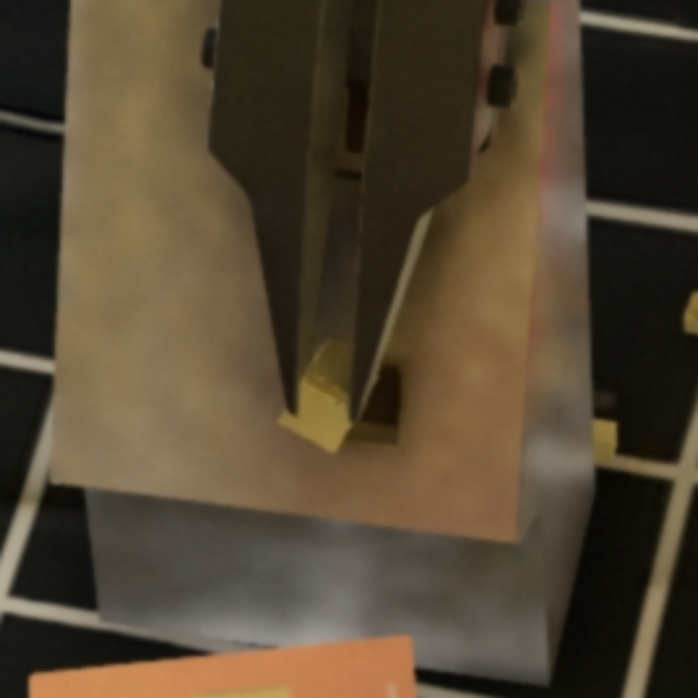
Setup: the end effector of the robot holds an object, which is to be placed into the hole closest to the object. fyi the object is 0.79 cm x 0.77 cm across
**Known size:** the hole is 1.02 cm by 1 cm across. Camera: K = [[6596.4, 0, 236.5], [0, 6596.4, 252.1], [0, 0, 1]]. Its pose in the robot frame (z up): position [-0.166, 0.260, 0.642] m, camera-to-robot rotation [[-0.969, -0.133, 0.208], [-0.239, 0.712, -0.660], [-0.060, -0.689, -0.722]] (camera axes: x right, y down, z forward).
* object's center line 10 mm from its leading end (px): [323, 407]
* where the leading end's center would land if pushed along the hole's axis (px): [345, 370]

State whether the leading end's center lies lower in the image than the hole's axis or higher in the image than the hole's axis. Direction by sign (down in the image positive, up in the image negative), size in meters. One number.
-0.0037
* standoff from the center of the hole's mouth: 0.0015 m

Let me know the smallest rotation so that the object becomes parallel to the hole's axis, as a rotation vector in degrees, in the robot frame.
[5, 0, 0]
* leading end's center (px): [342, 374]

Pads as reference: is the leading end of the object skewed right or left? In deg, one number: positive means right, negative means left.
2.0

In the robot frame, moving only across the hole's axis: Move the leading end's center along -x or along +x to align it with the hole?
-x
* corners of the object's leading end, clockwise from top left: [328, 333], [384, 364], [356, 415], [300, 384]
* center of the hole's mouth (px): [359, 401]

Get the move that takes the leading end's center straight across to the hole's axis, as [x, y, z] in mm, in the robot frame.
[-2.0, 1.7, -3.1]
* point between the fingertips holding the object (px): [324, 434]

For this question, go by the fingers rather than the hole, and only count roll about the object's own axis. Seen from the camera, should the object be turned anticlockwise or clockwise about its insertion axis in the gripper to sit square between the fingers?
Anticlockwise

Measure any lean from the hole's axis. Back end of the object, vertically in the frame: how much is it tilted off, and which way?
5.1°, down
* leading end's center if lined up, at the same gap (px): [356, 405]
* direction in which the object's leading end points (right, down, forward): [0.24, -0.37, 0.90]

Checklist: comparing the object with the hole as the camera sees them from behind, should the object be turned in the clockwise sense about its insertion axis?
No

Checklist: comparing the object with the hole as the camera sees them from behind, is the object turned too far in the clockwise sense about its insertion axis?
Yes
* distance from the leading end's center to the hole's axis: 0.0041 m
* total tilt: 5.1 degrees
